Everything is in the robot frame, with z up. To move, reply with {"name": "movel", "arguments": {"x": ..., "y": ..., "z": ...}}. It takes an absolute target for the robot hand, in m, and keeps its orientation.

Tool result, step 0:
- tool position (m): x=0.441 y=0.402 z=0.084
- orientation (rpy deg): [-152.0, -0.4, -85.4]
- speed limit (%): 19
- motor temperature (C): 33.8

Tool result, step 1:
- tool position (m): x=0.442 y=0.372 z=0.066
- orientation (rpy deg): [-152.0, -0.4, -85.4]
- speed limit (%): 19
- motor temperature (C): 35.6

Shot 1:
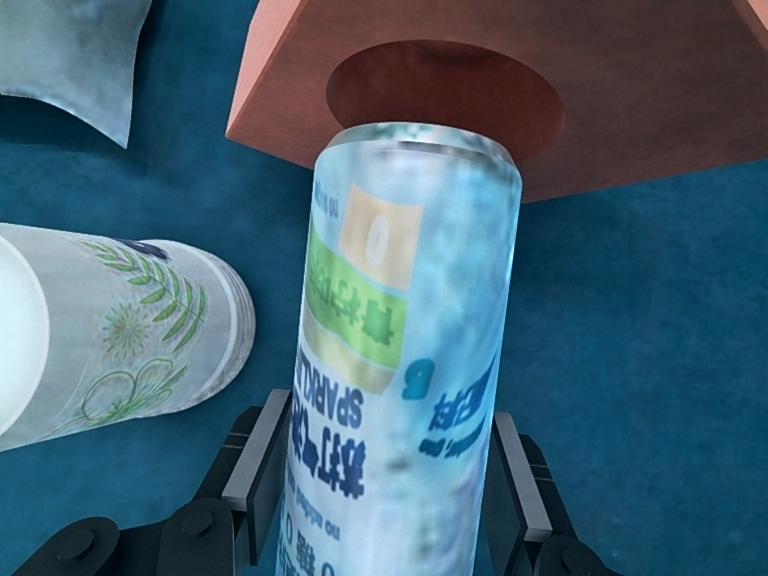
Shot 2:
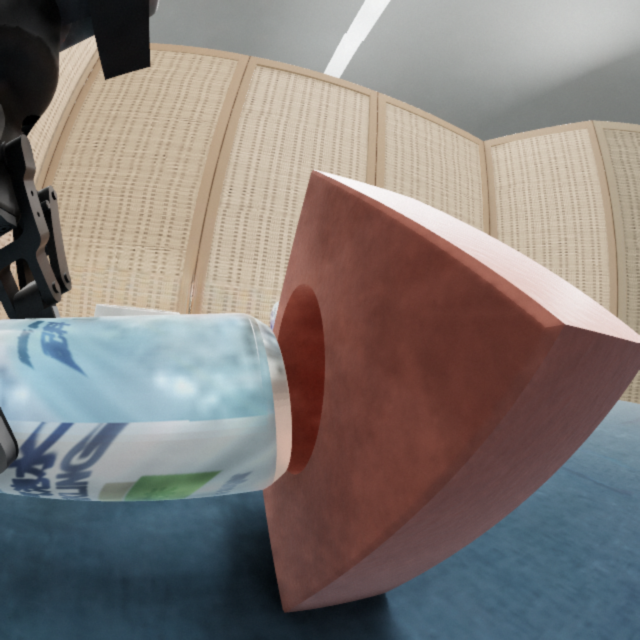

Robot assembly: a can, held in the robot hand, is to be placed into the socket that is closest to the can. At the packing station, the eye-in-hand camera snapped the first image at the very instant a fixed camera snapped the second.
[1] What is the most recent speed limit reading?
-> 19%
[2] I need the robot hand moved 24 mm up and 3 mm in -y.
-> {"name": "movel", "arguments": {"x": 0.442, "y": 0.369, "z": 0.090}}
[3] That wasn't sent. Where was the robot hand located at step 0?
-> x=0.441 y=0.402 z=0.084
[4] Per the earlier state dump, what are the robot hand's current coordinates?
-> x=0.442 y=0.372 z=0.066
